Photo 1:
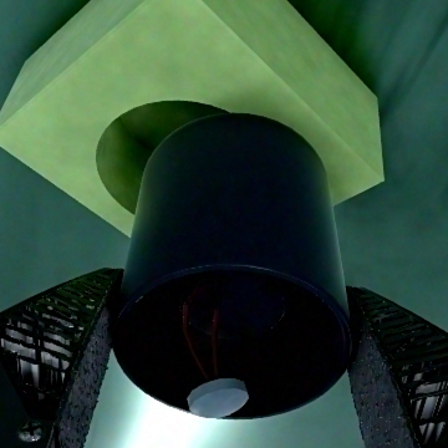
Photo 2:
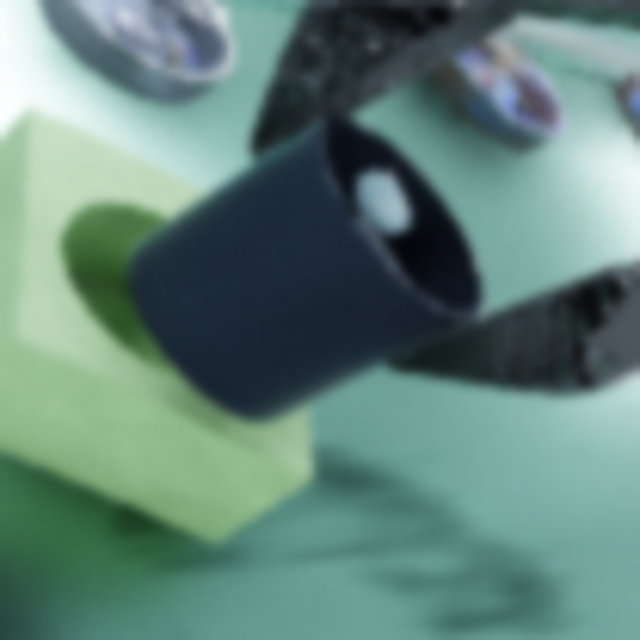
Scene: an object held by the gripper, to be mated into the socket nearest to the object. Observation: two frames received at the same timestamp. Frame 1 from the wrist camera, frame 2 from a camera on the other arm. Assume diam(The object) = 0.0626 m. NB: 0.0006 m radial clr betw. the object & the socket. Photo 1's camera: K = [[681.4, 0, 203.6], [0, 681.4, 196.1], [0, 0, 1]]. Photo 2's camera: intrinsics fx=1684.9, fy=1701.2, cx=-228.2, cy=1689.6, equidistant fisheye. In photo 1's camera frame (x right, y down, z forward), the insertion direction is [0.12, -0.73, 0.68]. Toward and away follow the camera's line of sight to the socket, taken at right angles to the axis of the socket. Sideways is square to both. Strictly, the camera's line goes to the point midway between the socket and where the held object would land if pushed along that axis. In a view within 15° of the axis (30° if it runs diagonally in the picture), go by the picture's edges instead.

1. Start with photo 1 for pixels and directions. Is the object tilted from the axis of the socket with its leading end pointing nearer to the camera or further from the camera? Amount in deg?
further, 9 deg
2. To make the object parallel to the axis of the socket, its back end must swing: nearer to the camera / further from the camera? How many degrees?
further, 9 deg
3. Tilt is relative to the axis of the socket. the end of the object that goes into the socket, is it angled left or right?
left
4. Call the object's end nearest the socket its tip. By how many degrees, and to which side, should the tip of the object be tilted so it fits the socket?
3° to the right
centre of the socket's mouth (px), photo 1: (186, 173)
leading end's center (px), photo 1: (234, 189)
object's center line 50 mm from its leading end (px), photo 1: (232, 298)
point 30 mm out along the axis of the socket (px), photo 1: (174, 239)
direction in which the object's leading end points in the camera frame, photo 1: [0.05, -0.62, 0.78]
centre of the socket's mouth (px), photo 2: (163, 290)
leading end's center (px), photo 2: (209, 330)
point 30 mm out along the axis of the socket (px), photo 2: (228, 235)
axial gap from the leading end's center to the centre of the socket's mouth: 5.0 mm
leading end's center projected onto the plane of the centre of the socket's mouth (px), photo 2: (198, 338)
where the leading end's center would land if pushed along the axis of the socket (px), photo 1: (236, 178)
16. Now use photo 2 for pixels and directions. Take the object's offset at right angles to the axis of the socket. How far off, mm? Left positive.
-16.5 mm
